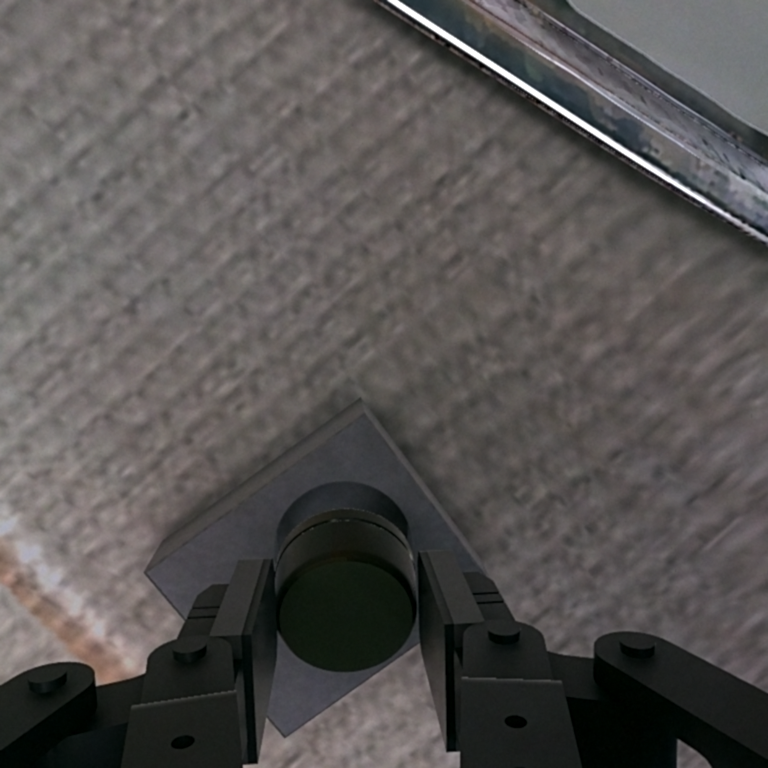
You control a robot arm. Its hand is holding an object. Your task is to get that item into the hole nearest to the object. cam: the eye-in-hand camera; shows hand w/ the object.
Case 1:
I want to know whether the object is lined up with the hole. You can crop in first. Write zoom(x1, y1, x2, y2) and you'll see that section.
zoom(130, 400, 450, 720)
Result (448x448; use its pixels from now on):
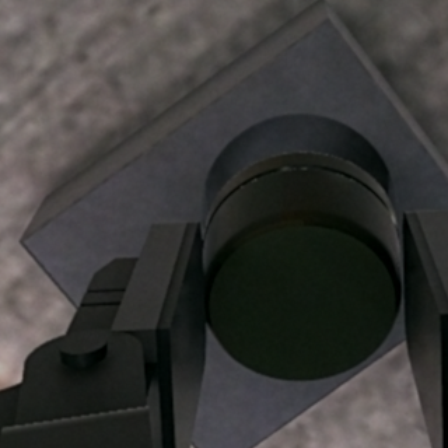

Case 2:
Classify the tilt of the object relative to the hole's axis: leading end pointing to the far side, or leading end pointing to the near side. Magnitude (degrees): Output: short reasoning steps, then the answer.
Leading end at [301, 234]
10 mm back along its center line: [302, 271]
If it were straight, that would be at [303, 260]
The difference has a component of 11.2 px to the far side
At about 6.03 px/mm, that's 11.2 / 6.03 = 1.9 mm
Its tail end leans asin(1.9 / 10) = 11° that way, so its leading end points to the near side
Answer: Near side, 11 degrees

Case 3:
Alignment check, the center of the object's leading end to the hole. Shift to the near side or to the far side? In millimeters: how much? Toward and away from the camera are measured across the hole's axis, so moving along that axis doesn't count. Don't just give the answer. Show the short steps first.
Leading end at [301, 234], hole at [298, 207]
Gap along the axis ≈ 20.1 mm
Pushed straight in, it lands at [298, 190]
Its miss has a component of 16.6 px to the near side
Scale that way ≈ 5.16 px/mm
Offset = 16.6 / 5.16 = 3.2 mm
Answer: Far side, 3.2 mm
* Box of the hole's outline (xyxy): [201, 114, 395, 297]
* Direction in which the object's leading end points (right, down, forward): [-0.06, -0.34, 0.94]
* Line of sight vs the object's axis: 34 degrees
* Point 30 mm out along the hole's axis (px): [303, 279]
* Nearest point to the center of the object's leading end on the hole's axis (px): [301, 253]
